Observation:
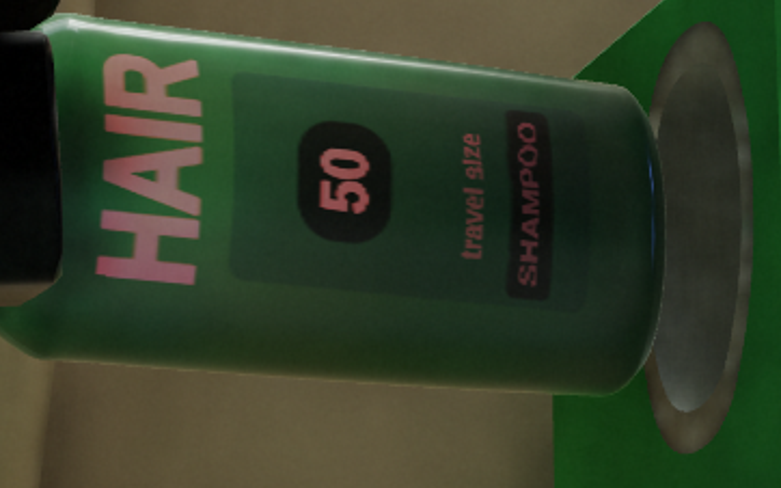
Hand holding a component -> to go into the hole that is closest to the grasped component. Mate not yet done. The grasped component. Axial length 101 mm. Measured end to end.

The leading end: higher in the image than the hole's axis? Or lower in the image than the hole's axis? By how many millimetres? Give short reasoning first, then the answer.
Leading end at (630,242), hole at (692,235)
Gap along the axis ≈ 6.3 mm
Pushed straight in, it lands at (676,246)
Its miss has a component of 12.5 px down in the image
Scale that way ≈ 7.87 px/mm
Offset = 12.5 / 7.87 = 1.6 mm
Answer: lower, 1.6 mm
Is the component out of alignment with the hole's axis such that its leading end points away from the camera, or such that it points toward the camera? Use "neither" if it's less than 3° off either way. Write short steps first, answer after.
If it were straight, the component would be seen about 68° from end-on
It's seen about 66° from end-on
Its back end leans 68 - 66 = 2° toward the camera, so its leading end points away from the camera
Answer: neither
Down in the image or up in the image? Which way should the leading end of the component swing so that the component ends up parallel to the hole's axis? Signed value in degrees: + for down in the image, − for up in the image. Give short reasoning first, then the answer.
Leading end at (630,242)
50 mm back along its center line: (257,204)
If it were straight, that would be at (254,202)
The difference has a component of 1.5 px down in the image
At about 8.17 px/mm, that's 1.5 / 8.17 = 0.2 mm
Its back end leans asin(0.2 / 50) = 0° that way
Answer: 0
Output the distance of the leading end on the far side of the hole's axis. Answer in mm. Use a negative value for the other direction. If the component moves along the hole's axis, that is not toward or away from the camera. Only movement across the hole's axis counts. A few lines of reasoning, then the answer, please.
Leading end at (630,242), hole at (692,235)
Gap along the axis ≈ 6.3 mm
Pushed straight in, it lands at (676,246)
Its miss has a component of 14.5 px away from the camera
Scale that way ≈ 3.09 px/mm
Offset = 14.5 / 3.09 = 4.7 mm
Answer: 4.7
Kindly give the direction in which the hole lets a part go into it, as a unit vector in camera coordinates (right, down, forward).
[0.95, 0.10, 0.30]
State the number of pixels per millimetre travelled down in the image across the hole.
7.9
